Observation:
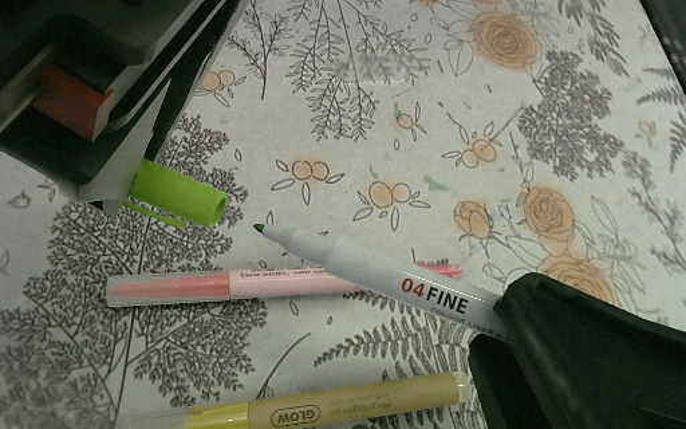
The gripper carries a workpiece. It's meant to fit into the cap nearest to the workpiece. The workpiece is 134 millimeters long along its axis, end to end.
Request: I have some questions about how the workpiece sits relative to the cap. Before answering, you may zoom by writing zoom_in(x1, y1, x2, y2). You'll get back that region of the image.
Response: zoom_in(190, 110, 400, 320)
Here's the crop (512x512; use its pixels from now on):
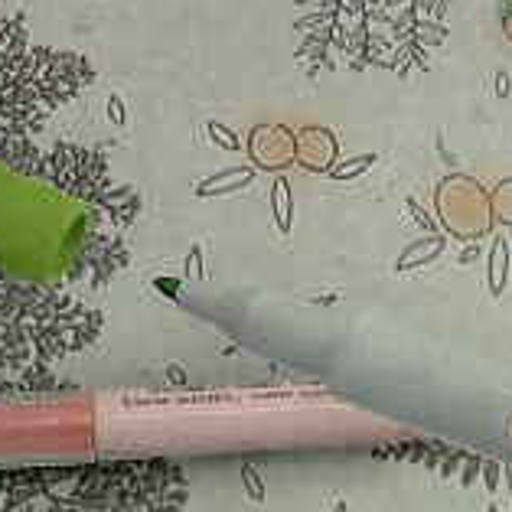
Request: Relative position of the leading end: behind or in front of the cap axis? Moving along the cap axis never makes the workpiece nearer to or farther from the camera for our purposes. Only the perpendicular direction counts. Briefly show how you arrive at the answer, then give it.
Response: Leading end at (153, 281), cap at (68, 246)
Gap along the axis ≈ 11.2 mm
Pushed straight in, it lands at (62, 242)
Its miss has a component of 7.1 px toward the viewer
Scale that way ≈ 2.06 px/mm
Offset = 7.1 / 2.06 = 3.4 mm
Answer: in front
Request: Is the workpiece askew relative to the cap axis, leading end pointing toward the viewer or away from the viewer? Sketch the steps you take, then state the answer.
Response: If it were straight, the workpiece would be seen about 82° from end-on
It's seen about 68° from end-on
Its rear end leans 82 - 68 = 14° toward the viewer, so its leading end points away from the viewer
Answer: away
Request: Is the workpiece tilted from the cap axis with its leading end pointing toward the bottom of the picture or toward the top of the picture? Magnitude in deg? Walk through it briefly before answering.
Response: Leading end at (153, 281)
30 mm back along its center line: (400, 373)
If it were straight, that would be at (397, 384)
The difference has a component of 11.3 px toward the top of the picture
At about 9.07 px/mm, that's 11.3 / 9.07 = 1.2 mm
Its rear end leans asin(1.2 / 30) = 2° that way, so its leading end points toward the bottom of the picture
Answer: 2° down
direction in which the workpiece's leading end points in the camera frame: [-0.92, -0.33, 0.20]
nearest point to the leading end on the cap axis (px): (157, 284)
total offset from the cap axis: 3.4 mm
